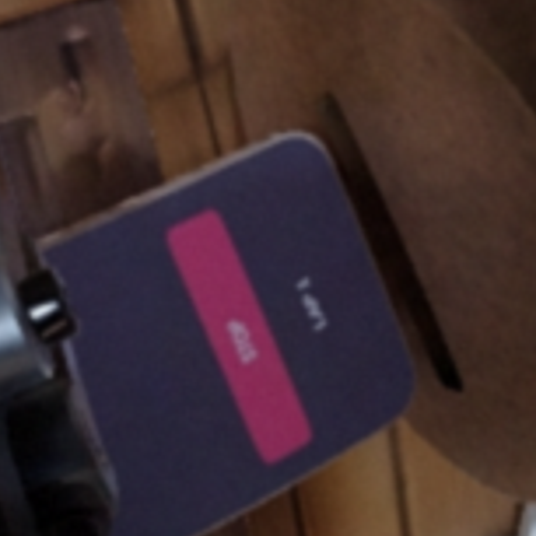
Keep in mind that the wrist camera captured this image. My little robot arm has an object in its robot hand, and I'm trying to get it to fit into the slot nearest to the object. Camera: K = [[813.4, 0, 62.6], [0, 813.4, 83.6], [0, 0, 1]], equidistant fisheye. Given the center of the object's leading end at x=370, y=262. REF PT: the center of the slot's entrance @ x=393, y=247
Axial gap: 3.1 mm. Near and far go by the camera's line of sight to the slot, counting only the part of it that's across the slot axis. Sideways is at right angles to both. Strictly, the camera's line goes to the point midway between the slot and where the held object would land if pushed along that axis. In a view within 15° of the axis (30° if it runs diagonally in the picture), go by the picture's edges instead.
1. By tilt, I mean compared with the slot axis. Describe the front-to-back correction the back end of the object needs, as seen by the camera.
Leaning away from the camera
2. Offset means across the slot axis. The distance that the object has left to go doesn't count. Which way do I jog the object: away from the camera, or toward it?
toward
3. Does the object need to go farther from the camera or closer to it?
Closer to the camera, by 9 mm.
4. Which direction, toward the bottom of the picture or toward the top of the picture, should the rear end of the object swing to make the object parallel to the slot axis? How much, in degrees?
1 degree down
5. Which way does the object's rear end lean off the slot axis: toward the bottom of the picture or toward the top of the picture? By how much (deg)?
1 degree up
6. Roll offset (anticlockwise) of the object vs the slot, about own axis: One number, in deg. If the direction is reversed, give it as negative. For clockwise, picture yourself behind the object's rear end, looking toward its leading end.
0
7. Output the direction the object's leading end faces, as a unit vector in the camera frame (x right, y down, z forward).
[0.90, -0.37, 0.21]
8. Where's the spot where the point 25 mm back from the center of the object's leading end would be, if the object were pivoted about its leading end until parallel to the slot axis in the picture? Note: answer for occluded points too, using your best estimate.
x=283, y=315
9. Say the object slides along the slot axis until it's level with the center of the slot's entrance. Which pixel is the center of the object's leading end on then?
x=381, y=255
